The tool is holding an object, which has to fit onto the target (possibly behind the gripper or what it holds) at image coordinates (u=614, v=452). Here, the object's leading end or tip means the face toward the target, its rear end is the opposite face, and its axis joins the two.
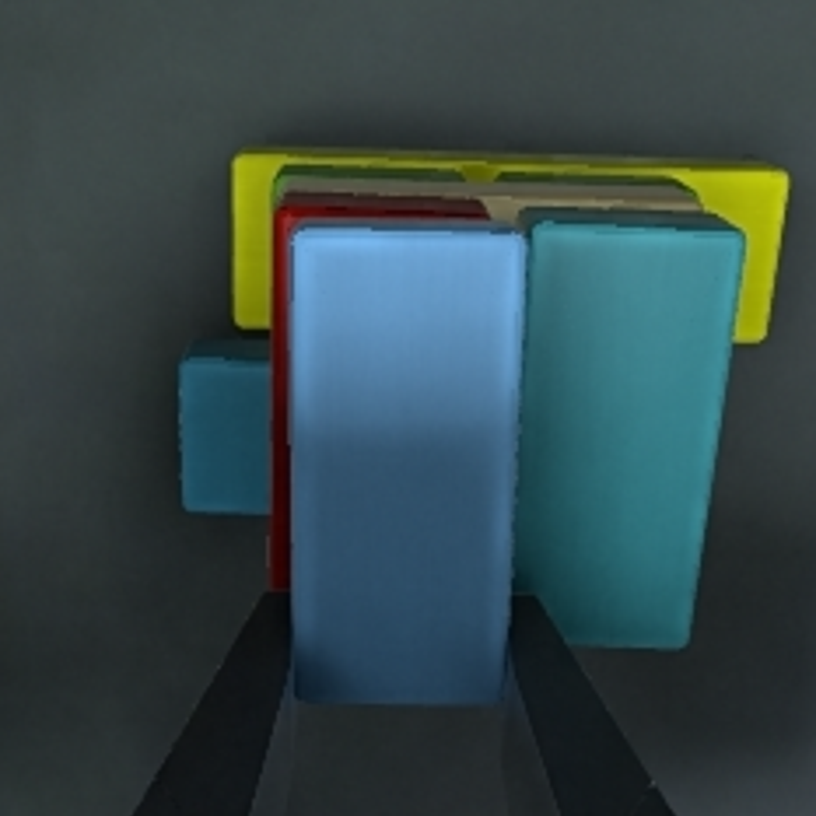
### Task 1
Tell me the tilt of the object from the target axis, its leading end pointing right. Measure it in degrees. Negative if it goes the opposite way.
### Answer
-2
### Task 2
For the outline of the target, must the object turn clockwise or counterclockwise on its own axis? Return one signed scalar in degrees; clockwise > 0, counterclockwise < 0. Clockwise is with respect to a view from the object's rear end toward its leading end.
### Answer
+1
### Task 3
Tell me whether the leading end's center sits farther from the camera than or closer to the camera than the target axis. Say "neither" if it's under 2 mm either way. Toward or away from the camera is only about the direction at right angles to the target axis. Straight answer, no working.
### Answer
closer
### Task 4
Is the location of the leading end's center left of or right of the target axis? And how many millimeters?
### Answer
25.4 mm left
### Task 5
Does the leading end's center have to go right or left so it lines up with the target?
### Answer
right
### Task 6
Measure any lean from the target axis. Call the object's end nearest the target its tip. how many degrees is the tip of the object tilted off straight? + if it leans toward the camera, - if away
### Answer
-4°
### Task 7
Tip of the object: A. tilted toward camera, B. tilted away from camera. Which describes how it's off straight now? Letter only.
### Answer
B
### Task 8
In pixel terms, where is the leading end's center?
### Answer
[400, 450]
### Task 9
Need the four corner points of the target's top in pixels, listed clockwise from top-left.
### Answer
[527, 220], [753, 228], [691, 654], [493, 648]
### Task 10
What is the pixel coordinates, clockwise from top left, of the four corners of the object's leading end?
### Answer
[295, 216], [514, 219], [494, 659], [298, 658]
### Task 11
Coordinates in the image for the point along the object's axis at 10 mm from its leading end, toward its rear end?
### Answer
[402, 470]
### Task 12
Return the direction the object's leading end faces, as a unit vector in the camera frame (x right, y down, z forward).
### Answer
[0.00, -0.33, 0.94]
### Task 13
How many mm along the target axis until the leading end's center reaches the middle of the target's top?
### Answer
2.9 mm
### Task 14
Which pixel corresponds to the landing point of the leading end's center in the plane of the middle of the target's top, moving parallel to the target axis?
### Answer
[400, 443]
